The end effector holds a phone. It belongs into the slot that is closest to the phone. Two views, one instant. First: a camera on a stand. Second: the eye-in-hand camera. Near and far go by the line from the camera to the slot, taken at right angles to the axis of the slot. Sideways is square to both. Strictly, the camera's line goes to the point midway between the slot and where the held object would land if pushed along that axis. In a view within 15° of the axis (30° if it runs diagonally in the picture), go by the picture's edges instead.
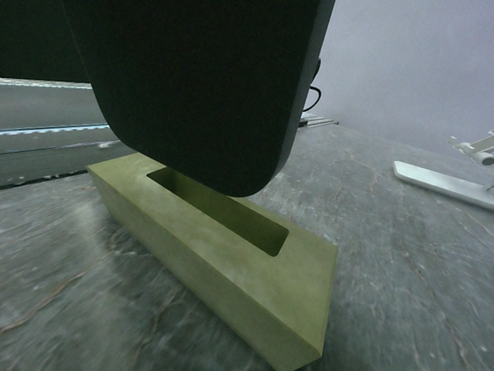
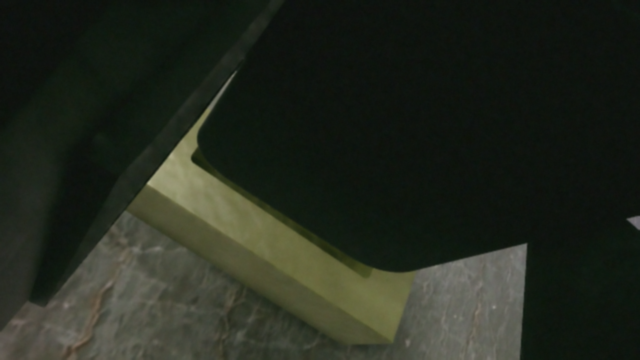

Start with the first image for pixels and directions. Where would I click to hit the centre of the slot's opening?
(208, 199)
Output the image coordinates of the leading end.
(180, 163)
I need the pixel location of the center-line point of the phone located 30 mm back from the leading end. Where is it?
(168, 63)
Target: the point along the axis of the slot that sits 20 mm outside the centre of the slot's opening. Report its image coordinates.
(208, 162)
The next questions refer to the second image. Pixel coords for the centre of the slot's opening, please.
(292, 205)
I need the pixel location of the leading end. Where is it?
(297, 205)
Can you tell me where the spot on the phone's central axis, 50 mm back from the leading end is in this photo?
(390, 147)
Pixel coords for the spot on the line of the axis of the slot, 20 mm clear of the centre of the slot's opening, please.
(318, 190)
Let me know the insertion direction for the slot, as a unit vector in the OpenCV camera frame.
[-0.48, 0.30, 0.83]
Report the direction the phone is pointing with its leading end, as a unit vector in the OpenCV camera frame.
[-0.47, 0.31, 0.83]
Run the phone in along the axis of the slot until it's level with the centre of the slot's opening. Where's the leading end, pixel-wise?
(270, 220)
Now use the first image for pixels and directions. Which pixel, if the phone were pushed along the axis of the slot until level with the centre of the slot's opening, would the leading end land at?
(185, 205)
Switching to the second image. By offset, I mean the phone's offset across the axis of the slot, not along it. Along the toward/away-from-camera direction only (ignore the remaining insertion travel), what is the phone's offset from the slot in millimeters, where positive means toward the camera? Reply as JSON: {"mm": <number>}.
{"mm": 10.8}
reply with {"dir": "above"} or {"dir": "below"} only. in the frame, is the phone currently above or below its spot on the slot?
{"dir": "below"}
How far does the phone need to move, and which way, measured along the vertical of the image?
0.7 mm toward the top
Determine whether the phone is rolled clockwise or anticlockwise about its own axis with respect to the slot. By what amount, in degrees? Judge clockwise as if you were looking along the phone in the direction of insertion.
Anticlockwise, 2°
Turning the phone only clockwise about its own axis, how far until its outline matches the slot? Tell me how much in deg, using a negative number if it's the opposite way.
2
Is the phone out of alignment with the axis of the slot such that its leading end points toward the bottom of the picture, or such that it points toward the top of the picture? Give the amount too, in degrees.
Down, 1°
